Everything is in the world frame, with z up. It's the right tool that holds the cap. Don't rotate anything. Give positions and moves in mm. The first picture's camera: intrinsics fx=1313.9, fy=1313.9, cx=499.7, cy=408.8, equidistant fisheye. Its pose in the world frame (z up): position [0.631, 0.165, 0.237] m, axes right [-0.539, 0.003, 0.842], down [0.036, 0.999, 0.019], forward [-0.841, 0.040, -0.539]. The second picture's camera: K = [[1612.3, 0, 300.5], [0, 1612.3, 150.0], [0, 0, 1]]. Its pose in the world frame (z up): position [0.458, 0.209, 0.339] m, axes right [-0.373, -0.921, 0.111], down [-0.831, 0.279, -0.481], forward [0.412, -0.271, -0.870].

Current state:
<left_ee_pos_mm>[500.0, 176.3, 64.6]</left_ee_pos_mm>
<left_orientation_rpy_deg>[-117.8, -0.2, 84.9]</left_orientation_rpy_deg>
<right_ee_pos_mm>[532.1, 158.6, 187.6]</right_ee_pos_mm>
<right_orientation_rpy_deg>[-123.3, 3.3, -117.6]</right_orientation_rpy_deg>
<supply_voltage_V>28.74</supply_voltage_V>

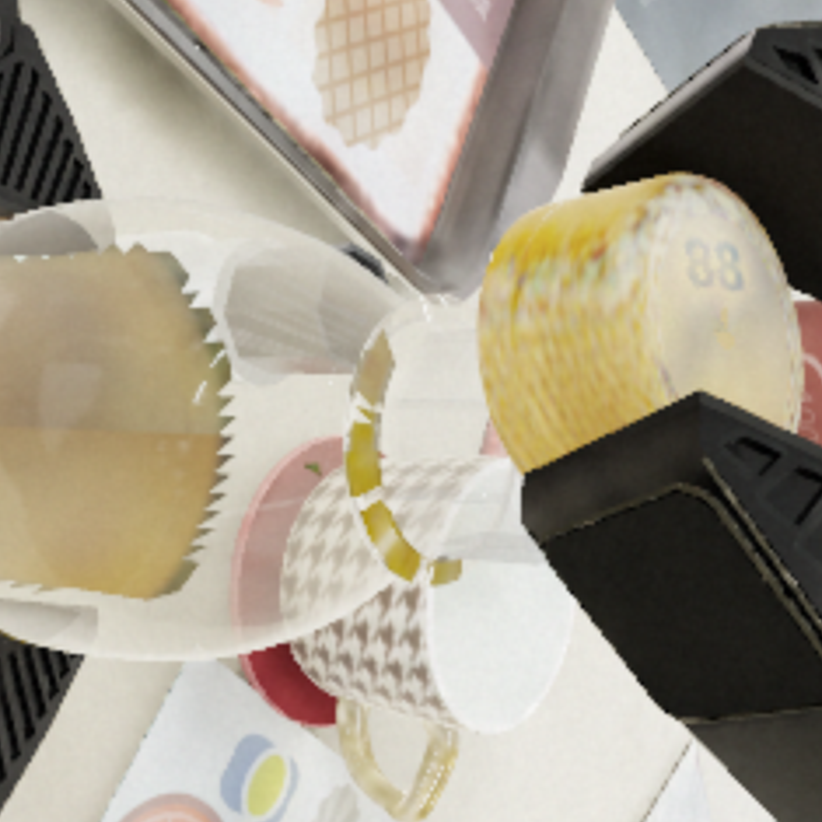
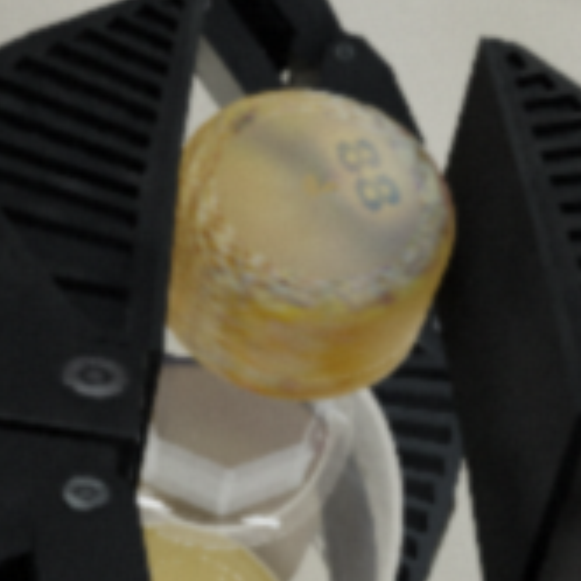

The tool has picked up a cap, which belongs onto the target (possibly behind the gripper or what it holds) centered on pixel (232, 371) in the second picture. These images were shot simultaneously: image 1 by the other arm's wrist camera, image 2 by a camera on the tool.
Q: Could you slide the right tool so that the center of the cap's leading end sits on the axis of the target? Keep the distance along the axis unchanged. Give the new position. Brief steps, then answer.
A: Now at [532.1, 158.6, 187.6]
Move by [-5.8, 8.5, 0.0]
x: 532.1 - 5.8 = 526.3
y: 158.6 + 8.5 = 167.1
z: 187.6 + 0.0 = 187.6
=> [526.3, 167.1, 187.6]

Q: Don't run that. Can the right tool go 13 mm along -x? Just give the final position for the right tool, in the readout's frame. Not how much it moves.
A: [519.1, 158.6, 187.6]
